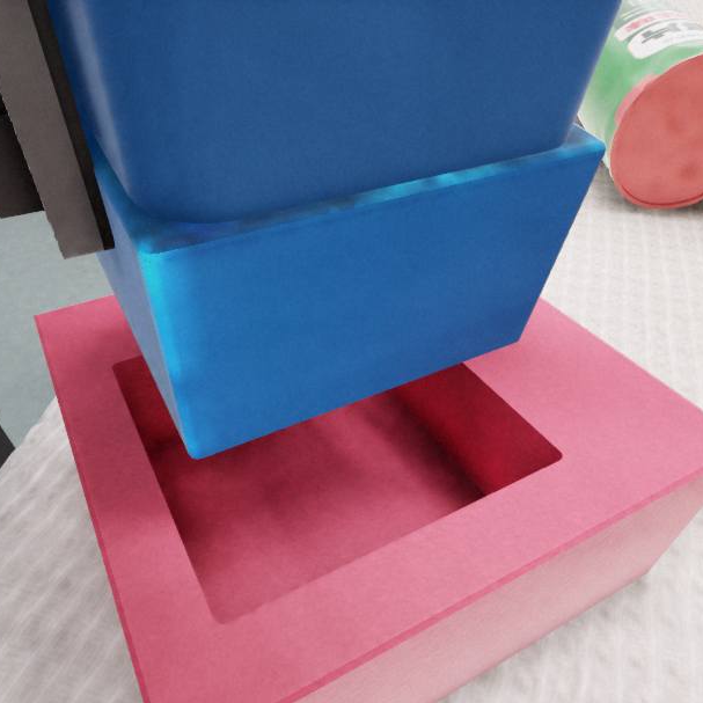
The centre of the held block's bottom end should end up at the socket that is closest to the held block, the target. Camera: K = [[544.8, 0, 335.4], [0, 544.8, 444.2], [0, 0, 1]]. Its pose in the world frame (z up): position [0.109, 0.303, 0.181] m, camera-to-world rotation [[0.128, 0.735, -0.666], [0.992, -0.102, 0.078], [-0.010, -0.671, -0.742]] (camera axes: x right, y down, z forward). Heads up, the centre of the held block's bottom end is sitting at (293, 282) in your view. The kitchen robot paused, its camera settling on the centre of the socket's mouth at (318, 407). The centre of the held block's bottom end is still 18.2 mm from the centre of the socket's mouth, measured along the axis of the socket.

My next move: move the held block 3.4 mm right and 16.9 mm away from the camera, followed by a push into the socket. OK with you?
Not yet. That move goes the wrong way. Tilt the held block's top 4.2° left and 6.0° away from the camera, pivoting on its lower end. Move the held block 3.4 mm right and 16.9 mm toward the camera. Then guide it straight in.
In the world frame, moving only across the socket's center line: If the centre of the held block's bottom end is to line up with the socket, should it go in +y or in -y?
+y
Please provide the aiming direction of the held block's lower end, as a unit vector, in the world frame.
[-0.11, -0.07, -0.99]
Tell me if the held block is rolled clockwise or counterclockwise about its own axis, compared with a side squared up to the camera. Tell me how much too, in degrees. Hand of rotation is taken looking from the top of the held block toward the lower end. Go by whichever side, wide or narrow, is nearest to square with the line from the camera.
counterclockwise, 26.2°
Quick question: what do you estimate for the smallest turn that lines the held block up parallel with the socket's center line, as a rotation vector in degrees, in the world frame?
[4, -6, 0]
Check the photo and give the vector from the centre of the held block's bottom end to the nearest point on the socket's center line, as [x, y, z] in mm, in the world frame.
[17.0, 2.5, 0.0]
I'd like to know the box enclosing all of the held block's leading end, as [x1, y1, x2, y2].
[85, 174, 523, 462]
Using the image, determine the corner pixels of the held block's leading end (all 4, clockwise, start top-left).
(85, 230), (354, 174), (523, 339), (192, 462)
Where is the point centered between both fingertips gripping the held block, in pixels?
(304, 172)
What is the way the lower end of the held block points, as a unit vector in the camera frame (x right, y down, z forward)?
[-0.07, 0.59, 0.80]
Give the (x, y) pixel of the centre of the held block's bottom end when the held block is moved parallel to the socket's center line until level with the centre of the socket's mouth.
(299, 355)
